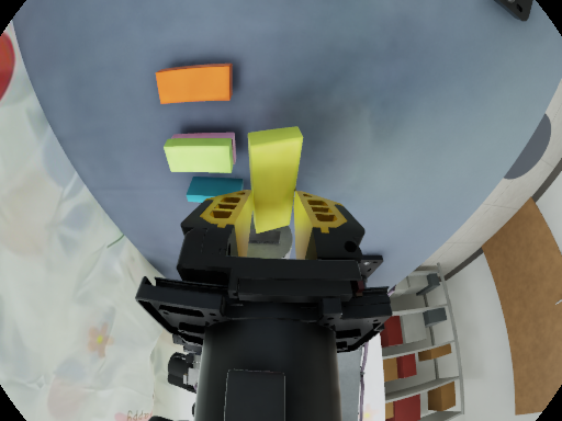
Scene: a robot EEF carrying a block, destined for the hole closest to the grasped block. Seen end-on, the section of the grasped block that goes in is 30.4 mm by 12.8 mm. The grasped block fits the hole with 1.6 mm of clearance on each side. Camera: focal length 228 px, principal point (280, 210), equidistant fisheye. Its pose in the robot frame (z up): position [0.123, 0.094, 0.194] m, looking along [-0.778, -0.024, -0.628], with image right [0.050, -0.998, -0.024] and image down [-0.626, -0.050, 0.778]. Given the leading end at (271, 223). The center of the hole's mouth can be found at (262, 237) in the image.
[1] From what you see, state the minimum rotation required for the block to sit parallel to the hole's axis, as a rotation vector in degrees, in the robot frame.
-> [0, 4, -1]
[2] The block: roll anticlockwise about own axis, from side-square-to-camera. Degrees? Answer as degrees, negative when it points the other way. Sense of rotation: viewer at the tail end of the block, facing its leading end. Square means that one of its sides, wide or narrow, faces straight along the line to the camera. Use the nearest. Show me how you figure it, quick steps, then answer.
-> Across its leading end, its midline runs from (254, 227) to (288, 220)
Square to the camera, that would run from (254, 223) to (289, 224)
So it's rolled about 18° anticlockwise
Final answer: 18
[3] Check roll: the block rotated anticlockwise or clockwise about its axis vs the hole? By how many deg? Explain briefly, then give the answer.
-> Across its leading end, its midline runs from (254, 227) to (288, 220)
Matched to the hole, that would run from (254, 222) to (289, 224)
So it's rolled about 19° anticlockwise
Final answer: 19 degrees anticlockwise
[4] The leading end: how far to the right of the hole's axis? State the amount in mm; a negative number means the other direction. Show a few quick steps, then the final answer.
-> Leading end at (271, 223), hole at (262, 237)
Gap along the axis ≈ 21.7 mm
Pushed straight in, it lands at (271, 237)
Its miss has a component of 8.5 px to the right
Scale that way ≈ 1.06 px/mm
Offset = 8.5 / 1.06 = 8.0 mm
Final answer: 8.0
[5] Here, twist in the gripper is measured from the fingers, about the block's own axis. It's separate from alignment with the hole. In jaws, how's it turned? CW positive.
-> -18°
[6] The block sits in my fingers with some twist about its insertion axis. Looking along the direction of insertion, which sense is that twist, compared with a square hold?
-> Counterclockwise
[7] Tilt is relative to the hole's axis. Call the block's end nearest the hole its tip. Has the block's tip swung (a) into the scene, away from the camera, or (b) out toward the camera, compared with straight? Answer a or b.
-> a
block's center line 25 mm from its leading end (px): (272, 207)
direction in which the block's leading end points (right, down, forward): [-0.06, 0.57, 0.82]
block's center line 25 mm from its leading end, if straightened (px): (273, 205)
